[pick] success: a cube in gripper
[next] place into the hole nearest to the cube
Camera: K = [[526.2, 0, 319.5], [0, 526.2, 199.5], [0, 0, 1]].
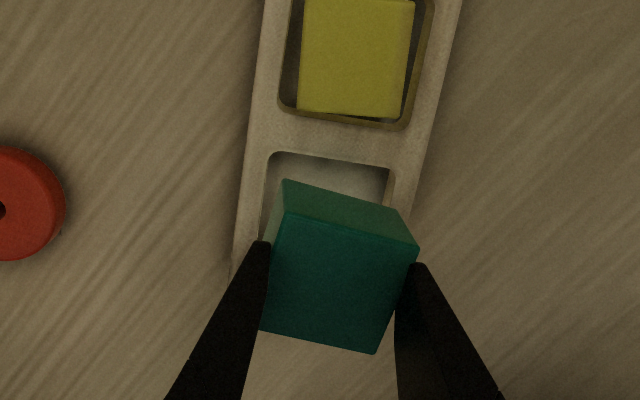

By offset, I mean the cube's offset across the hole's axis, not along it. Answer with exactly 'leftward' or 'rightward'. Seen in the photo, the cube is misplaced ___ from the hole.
leftward

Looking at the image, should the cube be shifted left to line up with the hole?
No

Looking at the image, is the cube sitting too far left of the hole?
Yes

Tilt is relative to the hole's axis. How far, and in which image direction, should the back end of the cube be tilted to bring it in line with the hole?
4° to the left

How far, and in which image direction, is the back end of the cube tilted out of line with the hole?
4° to the right

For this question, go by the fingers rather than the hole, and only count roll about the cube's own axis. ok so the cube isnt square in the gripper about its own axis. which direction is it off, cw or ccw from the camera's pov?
cw

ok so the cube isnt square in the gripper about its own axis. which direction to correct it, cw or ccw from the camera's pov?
ccw

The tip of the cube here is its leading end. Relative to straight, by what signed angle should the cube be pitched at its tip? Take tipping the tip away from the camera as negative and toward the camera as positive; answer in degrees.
-2°

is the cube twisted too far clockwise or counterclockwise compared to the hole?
clockwise

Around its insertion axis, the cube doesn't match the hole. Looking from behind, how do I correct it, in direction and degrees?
Counter-clockwise by 8°

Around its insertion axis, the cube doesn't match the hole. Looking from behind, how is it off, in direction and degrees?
Clockwise by 8°
